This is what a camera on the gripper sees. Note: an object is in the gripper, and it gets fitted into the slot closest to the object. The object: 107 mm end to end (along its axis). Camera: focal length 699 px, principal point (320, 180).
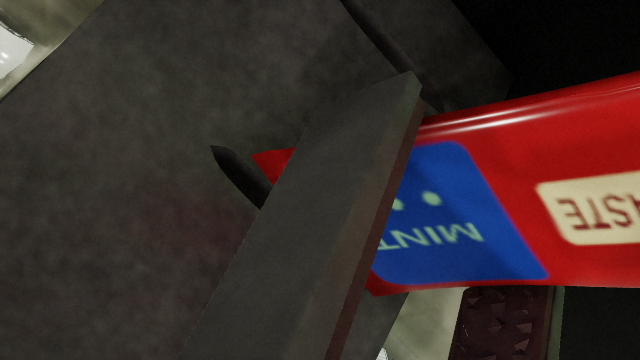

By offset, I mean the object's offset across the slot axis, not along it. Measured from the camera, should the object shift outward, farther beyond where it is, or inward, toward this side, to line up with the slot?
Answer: Inward
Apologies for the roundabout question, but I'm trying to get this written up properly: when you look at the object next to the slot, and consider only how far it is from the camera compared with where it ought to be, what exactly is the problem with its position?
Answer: It's too far from the camera
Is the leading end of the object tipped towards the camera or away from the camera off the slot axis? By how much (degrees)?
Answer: 8° towards
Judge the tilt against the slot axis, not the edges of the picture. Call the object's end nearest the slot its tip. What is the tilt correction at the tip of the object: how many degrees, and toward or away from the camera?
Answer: 8° away from the camera
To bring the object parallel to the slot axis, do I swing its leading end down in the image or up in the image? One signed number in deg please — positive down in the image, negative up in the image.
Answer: 2
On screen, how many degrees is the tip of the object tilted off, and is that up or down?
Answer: 2°, up
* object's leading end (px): (315, 230)
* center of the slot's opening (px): (286, 218)
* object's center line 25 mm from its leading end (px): (401, 219)
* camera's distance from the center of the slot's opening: 16.0 cm
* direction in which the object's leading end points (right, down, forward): [-0.69, 0.14, 0.71]
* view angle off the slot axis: 34°
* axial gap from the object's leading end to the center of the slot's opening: 5.7 mm
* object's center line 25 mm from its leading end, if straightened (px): (389, 217)
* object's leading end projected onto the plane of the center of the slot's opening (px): (301, 233)
